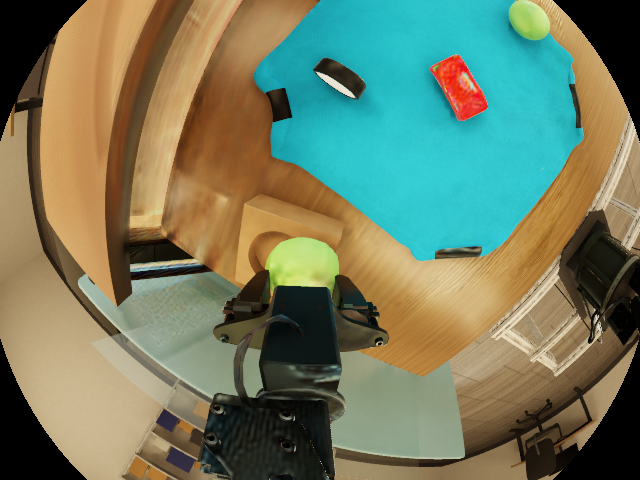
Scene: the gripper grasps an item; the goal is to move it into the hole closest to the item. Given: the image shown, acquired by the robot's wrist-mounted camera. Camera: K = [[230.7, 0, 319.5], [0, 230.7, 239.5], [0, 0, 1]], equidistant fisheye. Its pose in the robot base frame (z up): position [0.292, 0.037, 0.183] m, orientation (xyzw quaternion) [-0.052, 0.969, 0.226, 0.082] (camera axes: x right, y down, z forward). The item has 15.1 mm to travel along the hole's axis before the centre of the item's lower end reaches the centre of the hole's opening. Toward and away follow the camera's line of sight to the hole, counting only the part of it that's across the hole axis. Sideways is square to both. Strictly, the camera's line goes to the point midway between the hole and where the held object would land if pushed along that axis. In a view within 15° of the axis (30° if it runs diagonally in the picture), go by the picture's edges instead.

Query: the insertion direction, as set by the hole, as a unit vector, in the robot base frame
[0.00, 0.00, -1.00]

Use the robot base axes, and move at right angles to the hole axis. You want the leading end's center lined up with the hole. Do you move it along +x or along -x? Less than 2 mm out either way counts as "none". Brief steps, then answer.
Move right ≈ -22.0 mm, along [-0.92, 0.40, 0.00]
Move to the far side ≈ 17.1 mm, along [0.40, 0.92, 0.00]
x: -22.0 × -0.92 + 17.1 × 0.4 = 27.1 mm
Answer: +x

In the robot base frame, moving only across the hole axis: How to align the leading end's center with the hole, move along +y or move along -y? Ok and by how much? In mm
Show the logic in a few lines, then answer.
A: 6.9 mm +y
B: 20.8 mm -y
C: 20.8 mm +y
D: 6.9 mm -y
Move right ≈ -22.0 mm, along [-0.92, 0.40, 0.00]
Move to the far side ≈ 17.1 mm, along [0.40, 0.92, 0.00]
y: -22.0 × 0.4 + 17.1 × 0.92 = 6.9 mm
Answer: A

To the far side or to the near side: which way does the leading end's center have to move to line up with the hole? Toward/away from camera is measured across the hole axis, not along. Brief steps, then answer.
Leading end at [302, 270], hole at [278, 263]
Gap along the axis ≈ 15.1 mm
Pushed straight in, it lands at [306, 261]
Its miss has a component of 15.0 px to the near side
Scale that way ≈ 0.88 px/mm
Offset = 15.0 / 0.88 = 17.0 mm
Answer: far side

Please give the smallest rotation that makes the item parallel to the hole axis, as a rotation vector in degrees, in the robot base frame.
[0, 14, 0]

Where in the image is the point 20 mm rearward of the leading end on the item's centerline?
[302, 285]

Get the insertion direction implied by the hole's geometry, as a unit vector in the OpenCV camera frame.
[0.18, -0.43, 0.88]
